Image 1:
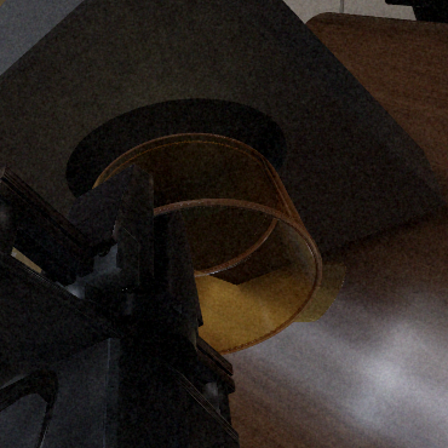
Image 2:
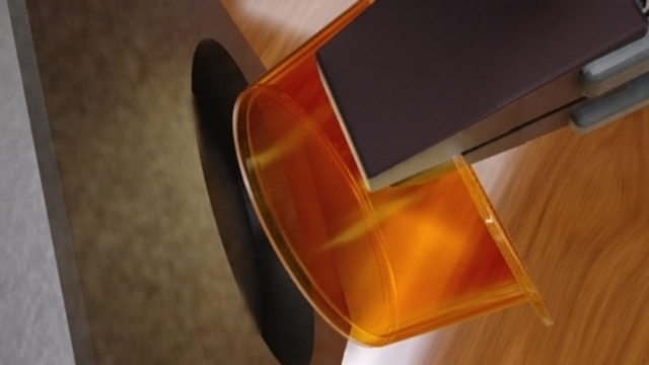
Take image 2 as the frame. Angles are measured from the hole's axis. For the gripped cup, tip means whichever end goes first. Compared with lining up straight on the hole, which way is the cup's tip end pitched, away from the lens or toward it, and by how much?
Away from the lens, 13°

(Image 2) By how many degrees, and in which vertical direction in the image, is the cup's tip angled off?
12° down

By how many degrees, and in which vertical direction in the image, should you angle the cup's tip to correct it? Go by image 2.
12° up

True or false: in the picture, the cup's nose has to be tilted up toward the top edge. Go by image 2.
True

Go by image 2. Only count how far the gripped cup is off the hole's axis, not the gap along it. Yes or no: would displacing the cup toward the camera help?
Yes

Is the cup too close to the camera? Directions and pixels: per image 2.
No.

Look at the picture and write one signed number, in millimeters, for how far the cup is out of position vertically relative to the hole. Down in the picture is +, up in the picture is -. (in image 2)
+6.4 mm

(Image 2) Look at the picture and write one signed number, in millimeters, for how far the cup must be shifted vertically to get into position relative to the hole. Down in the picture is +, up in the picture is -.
-6.4 mm
